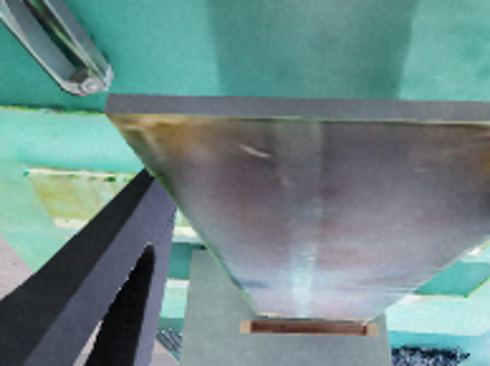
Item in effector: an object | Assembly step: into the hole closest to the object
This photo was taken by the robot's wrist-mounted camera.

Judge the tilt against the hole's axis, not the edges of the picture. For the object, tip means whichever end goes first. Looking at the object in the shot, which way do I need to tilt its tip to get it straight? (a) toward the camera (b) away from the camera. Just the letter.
a
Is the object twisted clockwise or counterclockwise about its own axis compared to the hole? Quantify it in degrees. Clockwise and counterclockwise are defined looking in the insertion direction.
3° clockwise
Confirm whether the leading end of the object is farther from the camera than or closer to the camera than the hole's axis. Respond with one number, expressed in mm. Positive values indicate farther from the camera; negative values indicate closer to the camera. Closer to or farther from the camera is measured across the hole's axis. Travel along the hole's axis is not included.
6.9
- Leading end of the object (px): (312, 316)
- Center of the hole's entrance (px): (308, 328)
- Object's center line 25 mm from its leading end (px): (313, 311)
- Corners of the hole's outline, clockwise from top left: (250, 321), (366, 323), (367, 335), (250, 332)
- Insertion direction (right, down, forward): [-0.01, 0.61, 0.79]
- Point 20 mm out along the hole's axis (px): (311, 318)
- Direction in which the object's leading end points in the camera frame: [0.06, 0.44, 0.90]
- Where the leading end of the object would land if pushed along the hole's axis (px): (311, 317)
